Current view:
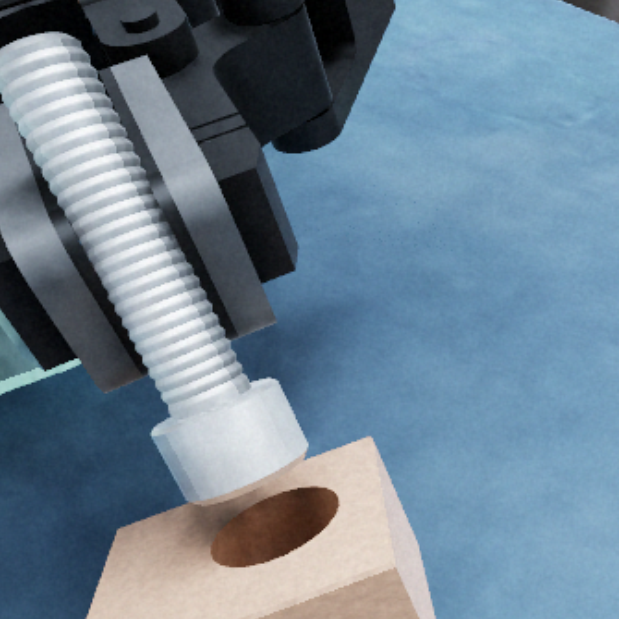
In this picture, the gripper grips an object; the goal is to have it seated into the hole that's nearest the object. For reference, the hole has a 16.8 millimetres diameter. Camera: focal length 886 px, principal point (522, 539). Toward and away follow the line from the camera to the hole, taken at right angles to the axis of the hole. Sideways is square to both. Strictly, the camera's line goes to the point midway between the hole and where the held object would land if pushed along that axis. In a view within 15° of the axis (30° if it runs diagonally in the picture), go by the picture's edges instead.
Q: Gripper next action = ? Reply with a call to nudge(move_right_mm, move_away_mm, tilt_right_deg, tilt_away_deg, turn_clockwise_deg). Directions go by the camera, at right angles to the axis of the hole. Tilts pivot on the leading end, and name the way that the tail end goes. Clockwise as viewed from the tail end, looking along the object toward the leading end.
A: nudge(-0.1, -1.9, -1, -12, 0)
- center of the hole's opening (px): (275, 524)
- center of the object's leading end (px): (251, 478)
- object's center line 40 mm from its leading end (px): (79, 143)
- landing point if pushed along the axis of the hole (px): (273, 518)
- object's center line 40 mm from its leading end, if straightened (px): (71, 139)
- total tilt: 12 deg
